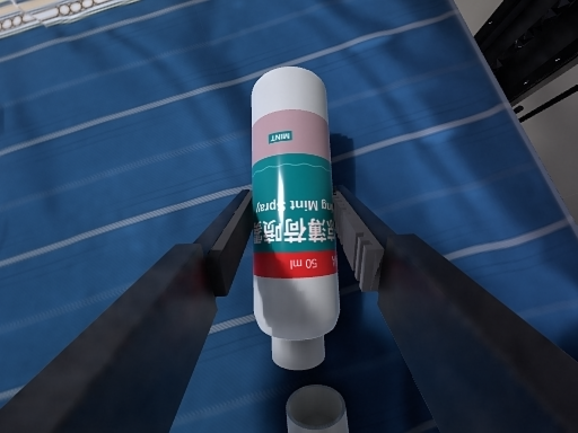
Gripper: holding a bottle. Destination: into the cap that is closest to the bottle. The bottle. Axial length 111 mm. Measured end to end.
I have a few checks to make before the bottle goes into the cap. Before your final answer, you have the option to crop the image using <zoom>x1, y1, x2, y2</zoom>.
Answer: <zoom>110, 103, 440, 433</zoom>
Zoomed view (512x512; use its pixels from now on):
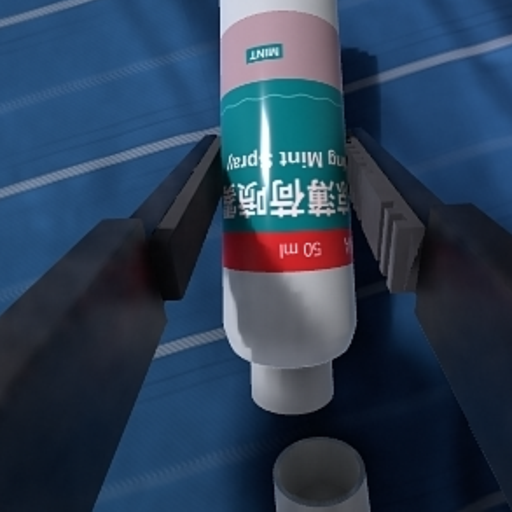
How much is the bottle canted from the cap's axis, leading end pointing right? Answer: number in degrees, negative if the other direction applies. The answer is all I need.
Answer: -4
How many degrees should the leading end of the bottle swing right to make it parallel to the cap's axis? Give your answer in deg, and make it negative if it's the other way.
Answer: +4
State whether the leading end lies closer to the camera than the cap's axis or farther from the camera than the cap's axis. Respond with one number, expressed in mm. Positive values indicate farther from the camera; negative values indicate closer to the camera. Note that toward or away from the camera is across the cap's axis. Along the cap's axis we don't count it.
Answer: -9
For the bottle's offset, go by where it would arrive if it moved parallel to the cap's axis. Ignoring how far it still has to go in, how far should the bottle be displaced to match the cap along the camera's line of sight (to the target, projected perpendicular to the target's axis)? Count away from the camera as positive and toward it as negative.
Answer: +9 mm
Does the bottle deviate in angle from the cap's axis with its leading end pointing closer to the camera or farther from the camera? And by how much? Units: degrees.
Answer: 1° farther
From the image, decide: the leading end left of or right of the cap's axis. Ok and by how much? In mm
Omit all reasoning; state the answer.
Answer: 5 mm left
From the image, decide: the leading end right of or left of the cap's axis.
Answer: left
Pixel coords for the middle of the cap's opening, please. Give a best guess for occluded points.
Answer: (318, 467)
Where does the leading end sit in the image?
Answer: (292, 389)
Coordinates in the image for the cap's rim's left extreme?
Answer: (278, 471)
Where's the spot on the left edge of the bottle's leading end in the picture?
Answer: (251, 390)
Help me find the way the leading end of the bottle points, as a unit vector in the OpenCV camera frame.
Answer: [0.03, 0.99, -0.13]
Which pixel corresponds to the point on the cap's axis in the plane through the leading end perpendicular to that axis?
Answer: (308, 371)
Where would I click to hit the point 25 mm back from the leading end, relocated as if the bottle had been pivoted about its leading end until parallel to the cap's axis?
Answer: (282, 287)
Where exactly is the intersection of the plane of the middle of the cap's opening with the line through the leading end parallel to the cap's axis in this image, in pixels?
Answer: (302, 497)
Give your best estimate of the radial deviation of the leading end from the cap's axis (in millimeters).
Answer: 10
